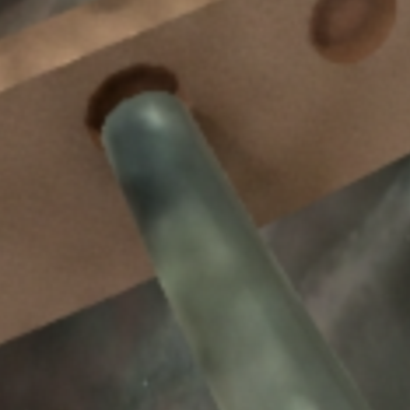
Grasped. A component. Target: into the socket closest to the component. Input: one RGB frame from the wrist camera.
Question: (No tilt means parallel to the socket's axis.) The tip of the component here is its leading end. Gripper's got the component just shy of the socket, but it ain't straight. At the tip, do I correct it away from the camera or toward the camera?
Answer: Away
